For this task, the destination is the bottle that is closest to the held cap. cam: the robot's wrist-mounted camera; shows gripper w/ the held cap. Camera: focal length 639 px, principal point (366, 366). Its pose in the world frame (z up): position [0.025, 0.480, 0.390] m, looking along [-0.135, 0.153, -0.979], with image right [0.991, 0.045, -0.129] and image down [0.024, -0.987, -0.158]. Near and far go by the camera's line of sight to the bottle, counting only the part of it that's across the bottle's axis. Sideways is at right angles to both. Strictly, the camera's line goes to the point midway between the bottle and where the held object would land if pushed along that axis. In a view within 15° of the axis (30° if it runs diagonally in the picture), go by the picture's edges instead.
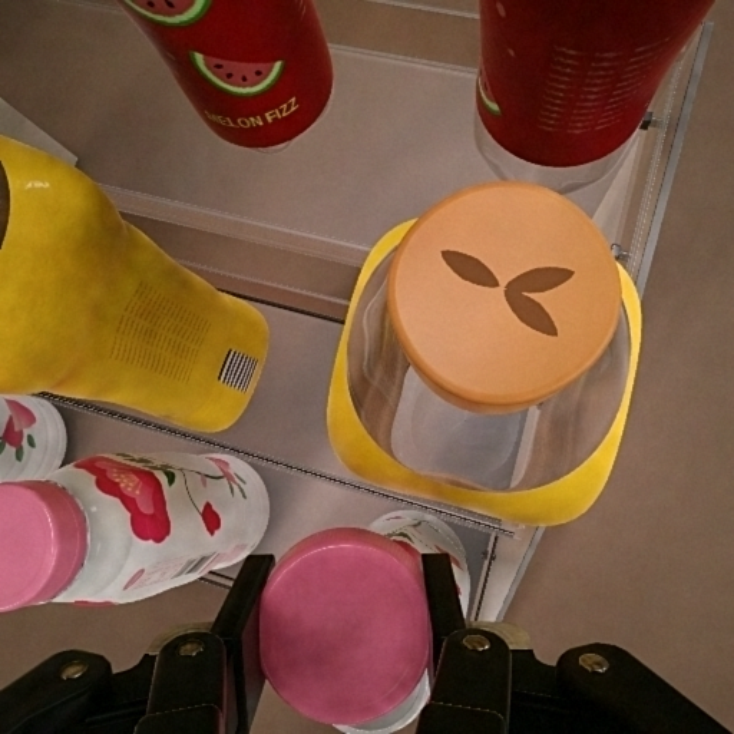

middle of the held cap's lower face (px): (346, 617)
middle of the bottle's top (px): (366, 671)
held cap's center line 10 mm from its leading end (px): (343, 629)
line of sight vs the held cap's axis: 15°
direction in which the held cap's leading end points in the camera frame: [0.04, 0.12, 0.99]
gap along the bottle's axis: 35.0 mm
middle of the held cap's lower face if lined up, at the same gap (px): (346, 719)
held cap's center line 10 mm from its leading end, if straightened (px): (339, 627)
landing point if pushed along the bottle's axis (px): (366, 589)
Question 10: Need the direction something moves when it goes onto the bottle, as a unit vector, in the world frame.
[0.00, 0.00, -1.00]
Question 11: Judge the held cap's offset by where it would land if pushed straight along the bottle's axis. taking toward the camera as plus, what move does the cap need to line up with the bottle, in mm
-19.4 mm
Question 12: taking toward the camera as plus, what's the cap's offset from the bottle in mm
+19.4 mm
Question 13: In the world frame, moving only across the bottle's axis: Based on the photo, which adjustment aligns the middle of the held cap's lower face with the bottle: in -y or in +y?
-y
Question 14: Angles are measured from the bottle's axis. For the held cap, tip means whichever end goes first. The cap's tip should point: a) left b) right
b
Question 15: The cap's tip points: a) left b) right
a
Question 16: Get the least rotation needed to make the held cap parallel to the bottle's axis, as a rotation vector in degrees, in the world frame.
[-2, -5, 0]
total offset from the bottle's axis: 22.2 mm
